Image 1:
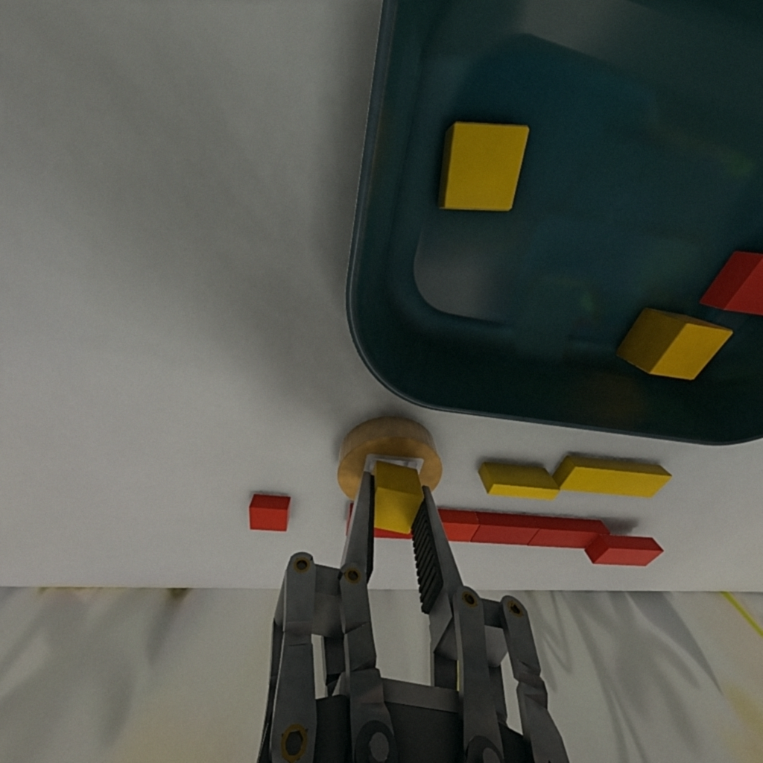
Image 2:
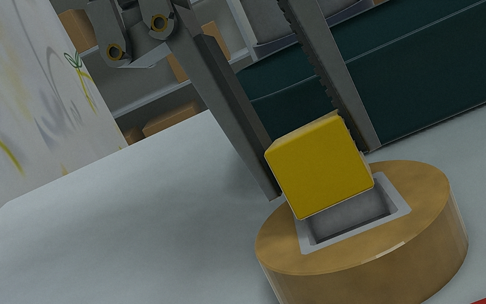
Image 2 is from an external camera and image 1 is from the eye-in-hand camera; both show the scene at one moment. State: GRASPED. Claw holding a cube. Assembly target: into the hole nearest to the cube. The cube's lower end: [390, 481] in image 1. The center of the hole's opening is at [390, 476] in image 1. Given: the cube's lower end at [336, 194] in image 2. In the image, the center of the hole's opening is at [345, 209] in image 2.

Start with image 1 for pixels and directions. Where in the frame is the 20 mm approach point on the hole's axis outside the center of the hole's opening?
[392, 502]

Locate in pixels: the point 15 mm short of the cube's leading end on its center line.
[392, 497]

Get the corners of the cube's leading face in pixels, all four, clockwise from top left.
[376, 458], [418, 468], [404, 503], [364, 494]

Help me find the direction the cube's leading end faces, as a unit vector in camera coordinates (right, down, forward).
[-0.03, -0.33, 0.94]

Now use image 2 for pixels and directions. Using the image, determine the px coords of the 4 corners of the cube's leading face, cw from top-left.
[304, 199], [370, 168], [376, 187], [297, 222]

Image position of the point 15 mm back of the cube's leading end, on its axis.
[317, 157]

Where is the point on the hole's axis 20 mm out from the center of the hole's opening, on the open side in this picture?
[324, 162]

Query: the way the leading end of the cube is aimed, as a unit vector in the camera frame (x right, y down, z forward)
[0.46, 0.88, 0.06]

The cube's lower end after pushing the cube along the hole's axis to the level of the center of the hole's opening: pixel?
[342, 207]

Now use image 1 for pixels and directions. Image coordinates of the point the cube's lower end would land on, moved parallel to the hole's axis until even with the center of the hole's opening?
[389, 474]

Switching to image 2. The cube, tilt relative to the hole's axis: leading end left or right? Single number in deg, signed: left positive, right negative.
-4

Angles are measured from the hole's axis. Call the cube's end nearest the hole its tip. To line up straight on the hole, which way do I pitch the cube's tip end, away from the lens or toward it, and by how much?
Away from the lens, 11°

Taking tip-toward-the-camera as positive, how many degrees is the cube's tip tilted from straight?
11 degrees

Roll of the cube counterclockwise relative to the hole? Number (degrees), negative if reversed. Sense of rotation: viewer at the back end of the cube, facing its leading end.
-6

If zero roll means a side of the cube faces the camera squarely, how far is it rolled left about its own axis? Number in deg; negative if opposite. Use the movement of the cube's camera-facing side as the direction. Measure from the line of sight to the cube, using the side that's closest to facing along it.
7
